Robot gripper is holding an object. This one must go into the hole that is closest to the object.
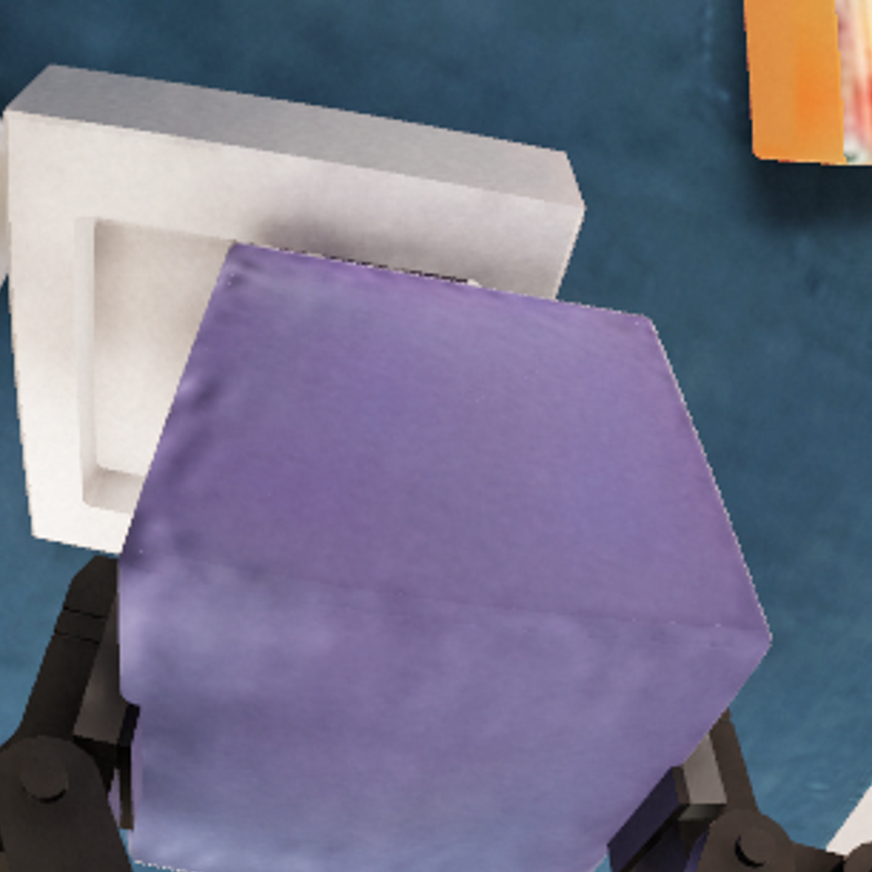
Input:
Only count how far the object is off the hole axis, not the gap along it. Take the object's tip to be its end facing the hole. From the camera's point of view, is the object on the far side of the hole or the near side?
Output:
The near side
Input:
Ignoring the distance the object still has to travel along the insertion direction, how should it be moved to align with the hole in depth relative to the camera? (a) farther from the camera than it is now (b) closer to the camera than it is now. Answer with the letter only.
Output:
a
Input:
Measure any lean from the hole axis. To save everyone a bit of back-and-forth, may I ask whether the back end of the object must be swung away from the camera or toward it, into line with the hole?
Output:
Away
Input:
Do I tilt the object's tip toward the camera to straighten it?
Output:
Yes.
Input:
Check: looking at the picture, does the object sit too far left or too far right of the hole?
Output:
Too far right
